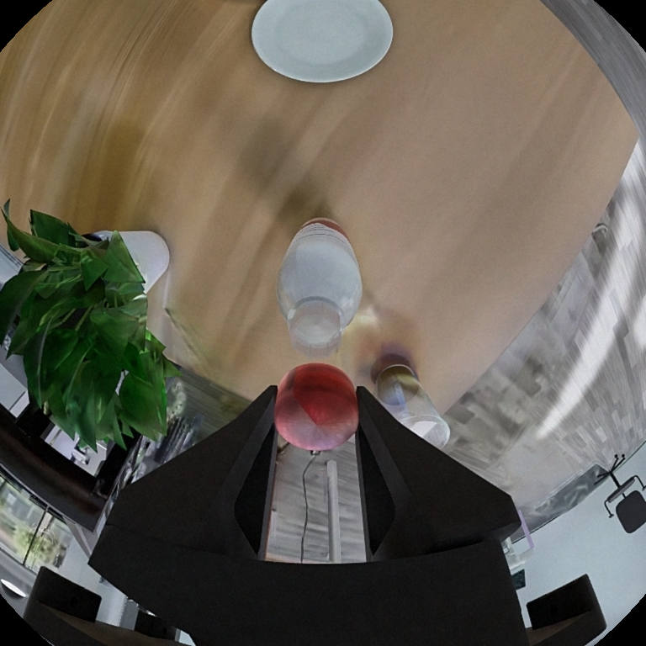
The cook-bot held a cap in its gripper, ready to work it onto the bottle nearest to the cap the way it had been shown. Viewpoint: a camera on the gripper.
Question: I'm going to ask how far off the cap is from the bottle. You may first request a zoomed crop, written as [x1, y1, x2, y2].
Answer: [260, 280, 420, 440]
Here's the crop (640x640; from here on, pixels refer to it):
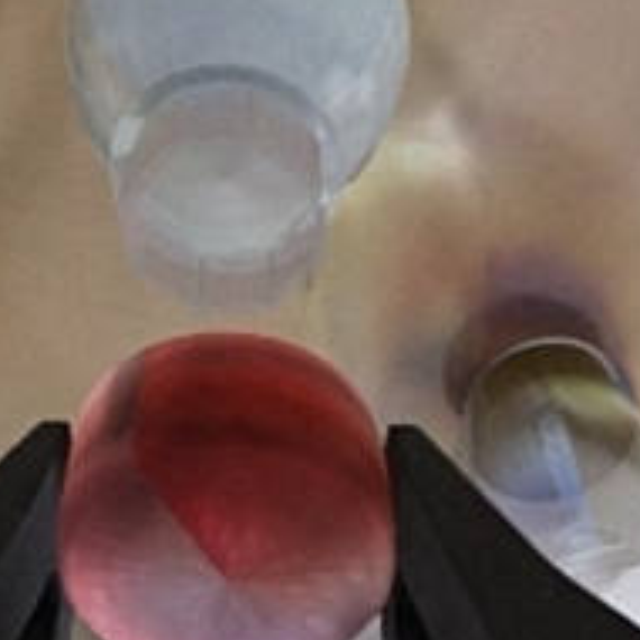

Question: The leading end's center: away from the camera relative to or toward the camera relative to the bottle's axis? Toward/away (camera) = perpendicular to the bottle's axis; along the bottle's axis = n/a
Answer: Away

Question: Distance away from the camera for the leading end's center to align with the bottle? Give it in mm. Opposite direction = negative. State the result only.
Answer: -7.0

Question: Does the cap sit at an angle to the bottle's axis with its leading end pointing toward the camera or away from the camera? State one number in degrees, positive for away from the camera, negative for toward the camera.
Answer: 3.5

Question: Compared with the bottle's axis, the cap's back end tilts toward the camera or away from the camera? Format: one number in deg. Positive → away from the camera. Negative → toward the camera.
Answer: -3.5

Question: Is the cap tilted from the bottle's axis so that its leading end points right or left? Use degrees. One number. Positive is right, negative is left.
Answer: -1.0
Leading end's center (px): (228, 463)
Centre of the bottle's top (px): (222, 230)
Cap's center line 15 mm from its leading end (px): (227, 564)
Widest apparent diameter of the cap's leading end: 311 px
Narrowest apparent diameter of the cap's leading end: 241 px
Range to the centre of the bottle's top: 14.4 cm
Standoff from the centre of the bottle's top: 34.6 mm
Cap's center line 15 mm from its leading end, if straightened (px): (224, 571)
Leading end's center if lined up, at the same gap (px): (213, 411)
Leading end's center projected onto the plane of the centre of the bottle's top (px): (234, 278)
